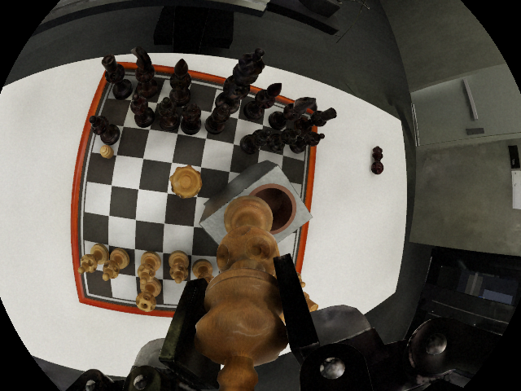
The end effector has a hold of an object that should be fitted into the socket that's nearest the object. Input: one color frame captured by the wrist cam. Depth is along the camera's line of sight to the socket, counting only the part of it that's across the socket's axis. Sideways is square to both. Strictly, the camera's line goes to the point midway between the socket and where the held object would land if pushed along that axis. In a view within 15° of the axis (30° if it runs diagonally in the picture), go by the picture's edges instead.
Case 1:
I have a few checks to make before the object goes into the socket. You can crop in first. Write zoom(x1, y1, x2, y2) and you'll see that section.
zoom(110, 90, 370, 350)
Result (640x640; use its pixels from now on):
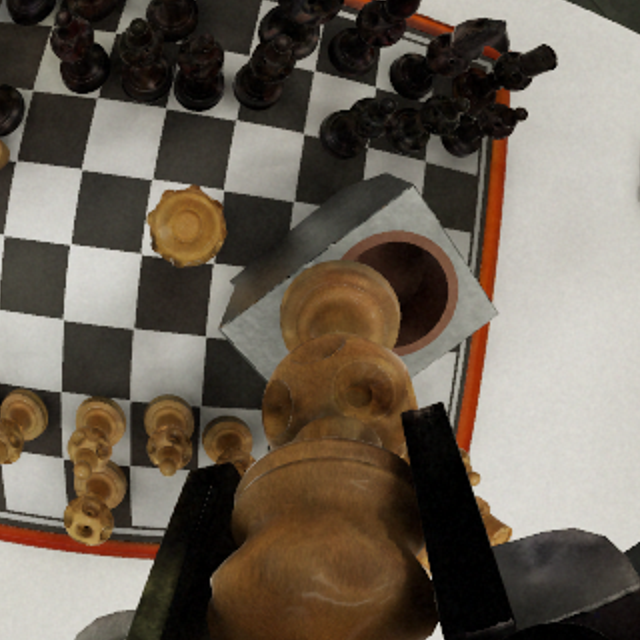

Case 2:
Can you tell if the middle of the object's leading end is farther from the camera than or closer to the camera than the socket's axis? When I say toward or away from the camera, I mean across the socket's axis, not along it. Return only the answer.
Closer

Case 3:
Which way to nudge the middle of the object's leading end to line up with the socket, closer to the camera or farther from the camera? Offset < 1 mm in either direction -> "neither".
Farther

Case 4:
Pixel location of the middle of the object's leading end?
[339, 315]

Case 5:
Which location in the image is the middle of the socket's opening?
[394, 296]

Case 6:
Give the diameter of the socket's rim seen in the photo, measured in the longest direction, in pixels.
113 px

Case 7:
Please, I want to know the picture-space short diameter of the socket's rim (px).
104 px

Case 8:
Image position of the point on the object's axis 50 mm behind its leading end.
[341, 407]

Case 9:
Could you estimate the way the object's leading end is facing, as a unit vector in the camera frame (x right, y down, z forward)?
[-0.07, -0.26, 0.96]

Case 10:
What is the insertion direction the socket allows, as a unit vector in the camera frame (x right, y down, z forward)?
[-0.15, -0.25, 0.96]

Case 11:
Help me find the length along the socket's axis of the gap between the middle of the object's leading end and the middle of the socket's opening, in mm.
27.0 mm

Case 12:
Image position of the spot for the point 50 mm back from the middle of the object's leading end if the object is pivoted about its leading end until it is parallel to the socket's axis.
[361, 404]

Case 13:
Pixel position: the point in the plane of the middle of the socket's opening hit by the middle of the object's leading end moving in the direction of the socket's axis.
[333, 287]
